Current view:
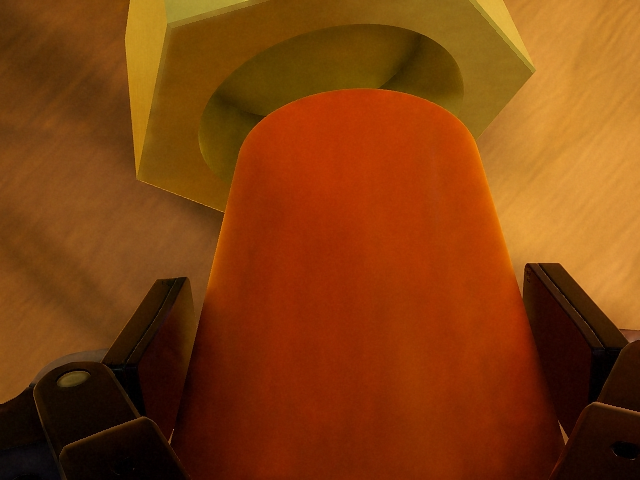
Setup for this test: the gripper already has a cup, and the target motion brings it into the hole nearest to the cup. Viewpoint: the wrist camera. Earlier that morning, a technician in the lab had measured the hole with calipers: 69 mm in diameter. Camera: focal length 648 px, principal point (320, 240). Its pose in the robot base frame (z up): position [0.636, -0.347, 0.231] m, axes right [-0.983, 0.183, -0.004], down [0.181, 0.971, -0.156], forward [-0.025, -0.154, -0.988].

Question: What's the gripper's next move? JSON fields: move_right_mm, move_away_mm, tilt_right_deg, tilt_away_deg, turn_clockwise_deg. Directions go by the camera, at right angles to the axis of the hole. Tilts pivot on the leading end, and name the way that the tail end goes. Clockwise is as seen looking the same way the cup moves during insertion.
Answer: {"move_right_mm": -3.7, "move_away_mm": 4.4, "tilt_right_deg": 12, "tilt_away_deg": 1, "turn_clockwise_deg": 0}
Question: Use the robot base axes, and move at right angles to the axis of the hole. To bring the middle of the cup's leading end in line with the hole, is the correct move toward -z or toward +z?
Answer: -z
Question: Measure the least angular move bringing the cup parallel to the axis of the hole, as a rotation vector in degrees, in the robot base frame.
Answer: [1, -4, 11]
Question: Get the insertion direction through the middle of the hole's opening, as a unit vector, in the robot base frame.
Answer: [0.03, -0.95, -0.32]
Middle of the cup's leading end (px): (356, 156)
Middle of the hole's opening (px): (333, 127)
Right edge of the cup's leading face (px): (470, 144)
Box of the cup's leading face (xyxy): [244, 82, 470, 210]
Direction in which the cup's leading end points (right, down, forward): [0.00, -0.90, 0.44]
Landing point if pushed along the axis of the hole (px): (344, 113)
